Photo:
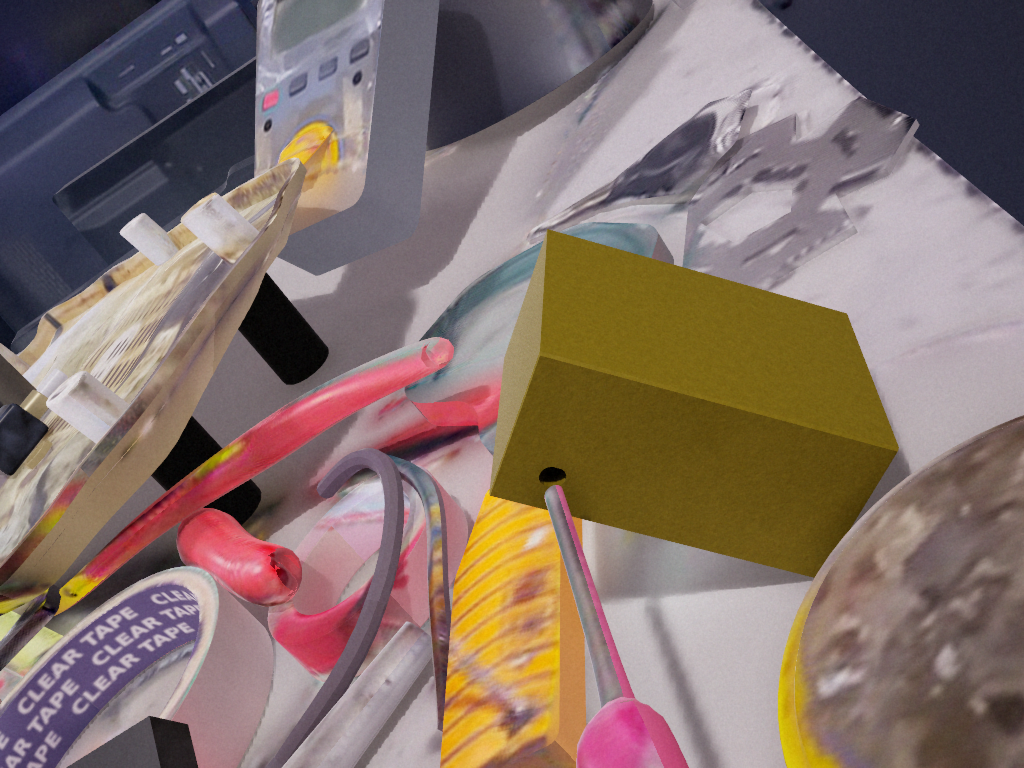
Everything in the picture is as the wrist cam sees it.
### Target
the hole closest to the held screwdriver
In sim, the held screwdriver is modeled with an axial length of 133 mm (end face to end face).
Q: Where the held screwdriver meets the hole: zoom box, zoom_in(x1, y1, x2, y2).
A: zoom_in(450, 450, 650, 650)
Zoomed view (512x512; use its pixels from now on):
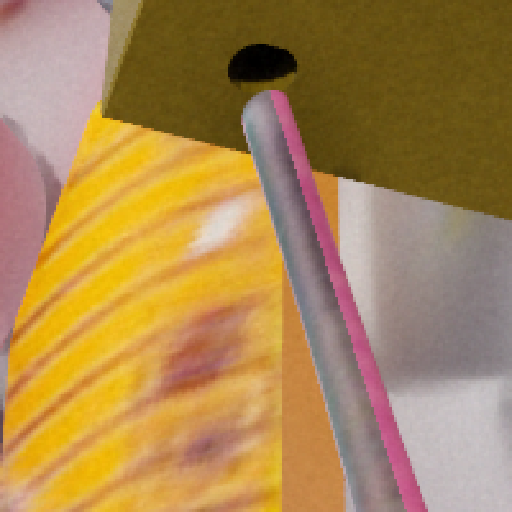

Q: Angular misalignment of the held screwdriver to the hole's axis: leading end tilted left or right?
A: left

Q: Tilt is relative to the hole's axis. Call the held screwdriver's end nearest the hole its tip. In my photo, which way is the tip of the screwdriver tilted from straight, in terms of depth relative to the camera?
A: Away from the camera

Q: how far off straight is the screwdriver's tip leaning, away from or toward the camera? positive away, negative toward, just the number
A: +4°

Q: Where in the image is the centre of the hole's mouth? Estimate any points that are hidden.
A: [262, 69]

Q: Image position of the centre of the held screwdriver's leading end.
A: [264, 110]

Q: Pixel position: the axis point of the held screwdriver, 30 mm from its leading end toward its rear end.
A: [362, 383]

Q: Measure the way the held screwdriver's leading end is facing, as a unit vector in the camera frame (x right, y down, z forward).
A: [-0.18, -0.49, 0.85]

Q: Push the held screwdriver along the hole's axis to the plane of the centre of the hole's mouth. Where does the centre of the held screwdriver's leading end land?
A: [266, 66]
